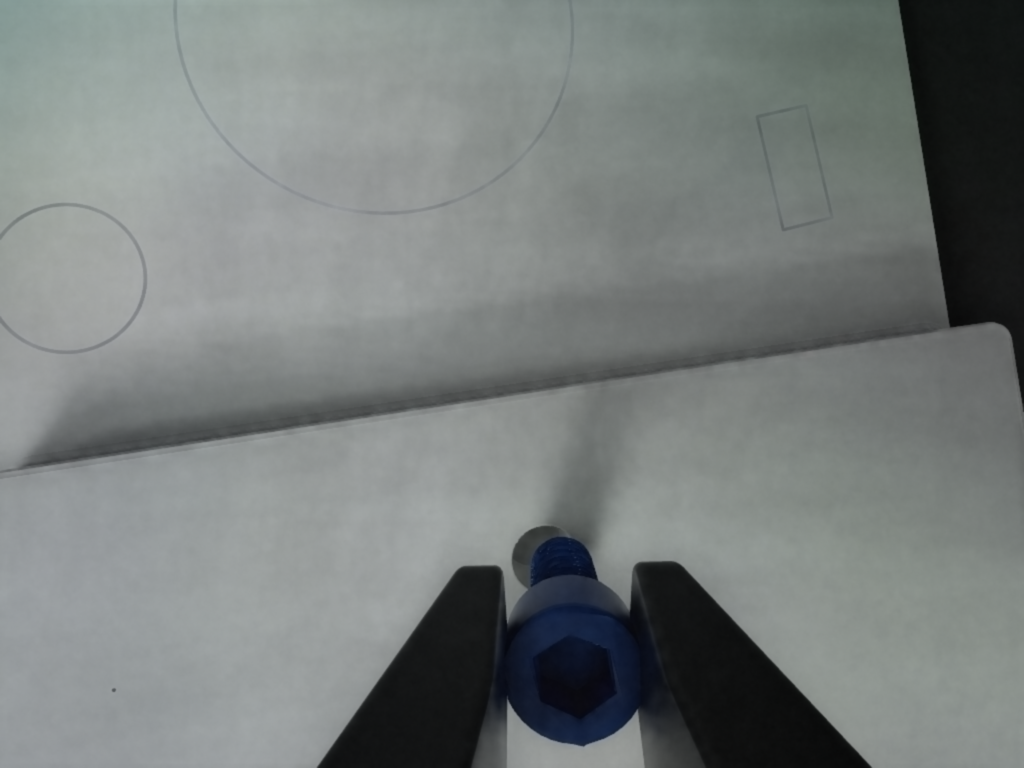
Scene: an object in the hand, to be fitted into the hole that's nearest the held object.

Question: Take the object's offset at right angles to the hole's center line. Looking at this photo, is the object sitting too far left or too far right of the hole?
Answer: It's sitting too far right.
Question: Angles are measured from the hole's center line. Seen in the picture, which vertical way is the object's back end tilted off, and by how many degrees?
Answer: Down, 4°
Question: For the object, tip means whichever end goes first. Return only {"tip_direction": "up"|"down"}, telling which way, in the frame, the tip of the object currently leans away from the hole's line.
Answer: {"tip_direction": "up"}
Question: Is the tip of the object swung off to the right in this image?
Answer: Yes.
